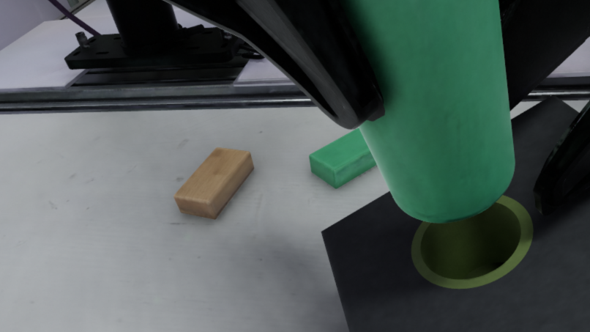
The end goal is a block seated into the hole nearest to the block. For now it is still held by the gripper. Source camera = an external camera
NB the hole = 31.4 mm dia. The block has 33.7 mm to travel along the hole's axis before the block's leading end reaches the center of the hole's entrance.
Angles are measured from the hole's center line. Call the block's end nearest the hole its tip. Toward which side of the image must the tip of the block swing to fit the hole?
Right
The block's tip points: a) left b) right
a
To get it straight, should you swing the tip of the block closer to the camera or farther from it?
closer
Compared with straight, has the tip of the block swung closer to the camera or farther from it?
farther
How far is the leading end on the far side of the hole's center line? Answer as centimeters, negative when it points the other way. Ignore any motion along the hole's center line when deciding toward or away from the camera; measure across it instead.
-0.75
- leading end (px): [449, 175]
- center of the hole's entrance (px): [467, 238]
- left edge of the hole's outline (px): [421, 258]
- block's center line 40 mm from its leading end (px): [410, 41]
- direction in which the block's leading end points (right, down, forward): [0.45, 0.47, 0.76]
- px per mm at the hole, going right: 3.3
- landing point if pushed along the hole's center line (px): [484, 251]
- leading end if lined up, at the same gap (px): [431, 164]
